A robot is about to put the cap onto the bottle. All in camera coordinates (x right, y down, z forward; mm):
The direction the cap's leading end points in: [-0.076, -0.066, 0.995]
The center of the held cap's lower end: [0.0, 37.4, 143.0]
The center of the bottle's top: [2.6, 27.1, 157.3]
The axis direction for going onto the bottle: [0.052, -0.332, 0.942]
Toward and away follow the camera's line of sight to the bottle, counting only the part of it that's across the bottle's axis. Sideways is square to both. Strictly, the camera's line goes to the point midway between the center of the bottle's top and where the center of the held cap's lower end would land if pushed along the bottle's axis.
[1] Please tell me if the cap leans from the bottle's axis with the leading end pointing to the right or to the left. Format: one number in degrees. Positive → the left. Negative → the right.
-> 6
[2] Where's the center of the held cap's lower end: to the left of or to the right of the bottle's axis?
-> Left
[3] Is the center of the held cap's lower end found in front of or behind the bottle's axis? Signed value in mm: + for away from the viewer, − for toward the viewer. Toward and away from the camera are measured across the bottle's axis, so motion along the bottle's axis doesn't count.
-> 5.0
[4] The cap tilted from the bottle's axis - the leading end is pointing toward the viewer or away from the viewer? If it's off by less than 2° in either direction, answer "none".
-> Away
